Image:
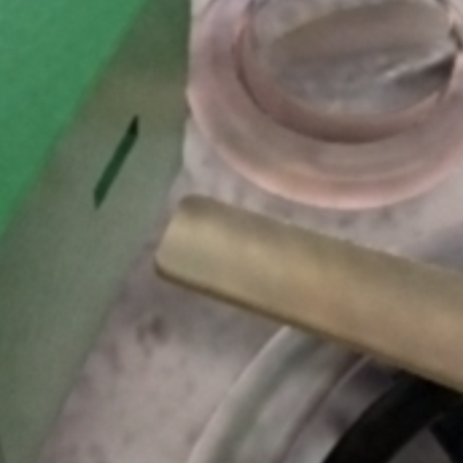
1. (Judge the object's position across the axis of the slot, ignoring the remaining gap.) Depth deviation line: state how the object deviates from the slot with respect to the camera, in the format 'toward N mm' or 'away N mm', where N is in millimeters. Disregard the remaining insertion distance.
toward 3.3 mm
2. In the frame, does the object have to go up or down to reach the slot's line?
It has to go up in the frame.
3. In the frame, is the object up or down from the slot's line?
It's down from the line in the frame.
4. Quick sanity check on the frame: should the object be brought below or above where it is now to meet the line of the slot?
Above
